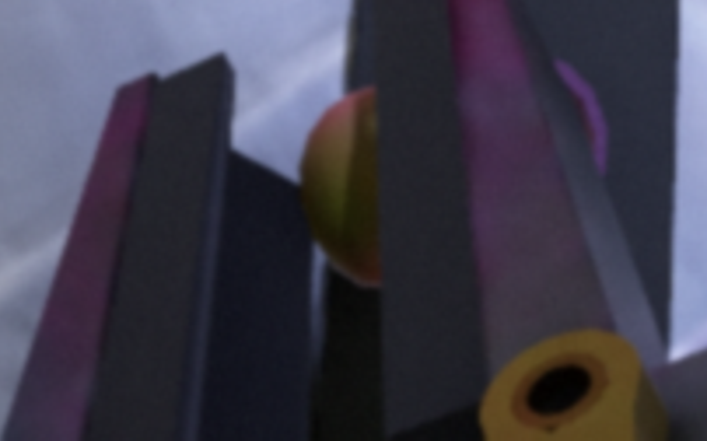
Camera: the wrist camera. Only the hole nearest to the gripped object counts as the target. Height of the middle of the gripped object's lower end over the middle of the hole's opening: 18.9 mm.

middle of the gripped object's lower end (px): (388, 189)
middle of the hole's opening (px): (512, 158)
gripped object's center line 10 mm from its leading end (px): (375, 164)
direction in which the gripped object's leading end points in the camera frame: [0.21, 0.39, 0.90]
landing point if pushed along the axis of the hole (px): (396, 236)
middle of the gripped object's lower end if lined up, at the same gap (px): (515, 104)
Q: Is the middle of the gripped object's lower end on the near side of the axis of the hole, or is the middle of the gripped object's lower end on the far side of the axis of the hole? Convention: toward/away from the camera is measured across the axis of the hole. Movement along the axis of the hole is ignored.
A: near side
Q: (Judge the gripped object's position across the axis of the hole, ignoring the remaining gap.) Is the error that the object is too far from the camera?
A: No
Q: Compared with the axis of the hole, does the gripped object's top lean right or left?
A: left
